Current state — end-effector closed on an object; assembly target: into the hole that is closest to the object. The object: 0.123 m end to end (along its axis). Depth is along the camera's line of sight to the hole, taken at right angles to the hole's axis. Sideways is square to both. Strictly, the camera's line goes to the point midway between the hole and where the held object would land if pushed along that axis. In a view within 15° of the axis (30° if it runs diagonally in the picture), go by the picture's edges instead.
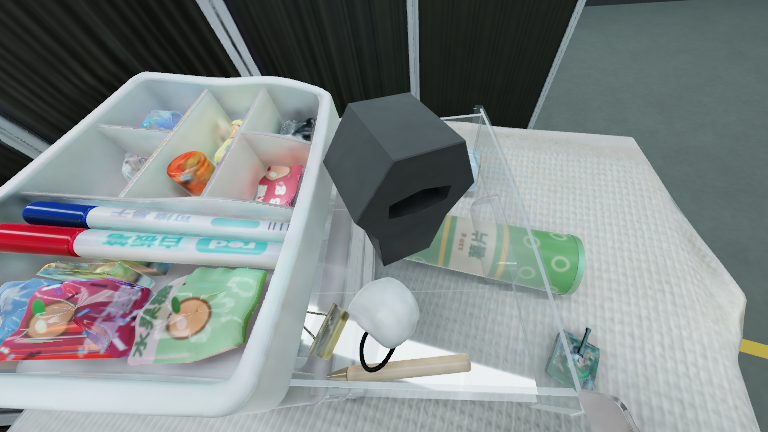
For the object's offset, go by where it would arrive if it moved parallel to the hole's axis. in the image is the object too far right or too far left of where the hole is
too far right
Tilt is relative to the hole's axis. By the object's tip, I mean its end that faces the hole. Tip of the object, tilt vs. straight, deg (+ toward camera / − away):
5.5°
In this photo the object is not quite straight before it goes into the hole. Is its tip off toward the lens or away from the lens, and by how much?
Toward the lens, 5.5°
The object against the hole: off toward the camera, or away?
toward the camera
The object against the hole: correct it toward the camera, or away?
away
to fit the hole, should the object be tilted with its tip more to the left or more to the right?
left
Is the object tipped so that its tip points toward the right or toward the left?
Its tip points toward the right.
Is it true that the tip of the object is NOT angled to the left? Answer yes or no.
yes
